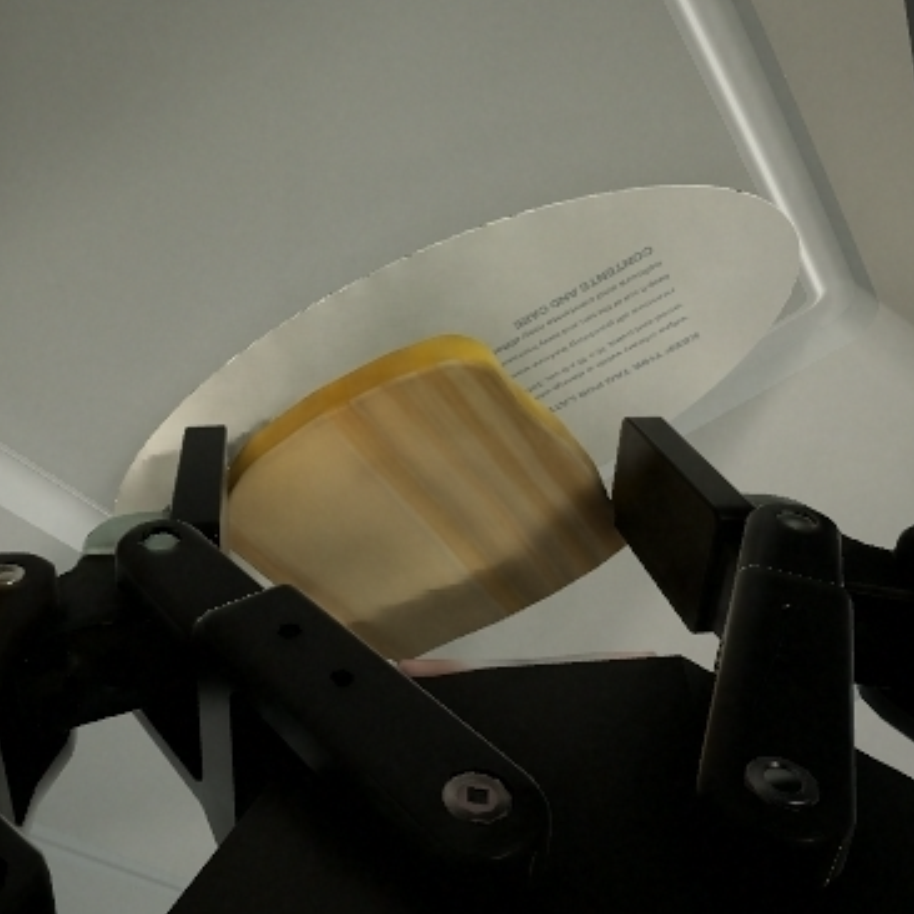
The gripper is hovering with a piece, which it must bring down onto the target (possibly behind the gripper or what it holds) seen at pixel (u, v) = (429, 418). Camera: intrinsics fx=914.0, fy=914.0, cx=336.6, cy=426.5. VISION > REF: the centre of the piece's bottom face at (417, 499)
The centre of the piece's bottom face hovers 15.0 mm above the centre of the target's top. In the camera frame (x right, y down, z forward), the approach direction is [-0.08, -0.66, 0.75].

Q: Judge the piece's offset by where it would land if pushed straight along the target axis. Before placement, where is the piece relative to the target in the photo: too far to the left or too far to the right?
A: It's too far to the left.
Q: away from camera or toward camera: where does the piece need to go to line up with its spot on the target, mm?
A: toward camera, 6.0 mm
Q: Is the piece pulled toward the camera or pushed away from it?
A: pushed
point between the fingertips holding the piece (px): (415, 451)
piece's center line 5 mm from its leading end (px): (421, 518)
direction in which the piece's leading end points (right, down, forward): [-0.08, -0.65, 0.75]
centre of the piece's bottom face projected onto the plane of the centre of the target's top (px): (406, 446)
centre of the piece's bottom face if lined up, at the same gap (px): (442, 471)
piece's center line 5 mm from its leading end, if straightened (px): (421, 519)
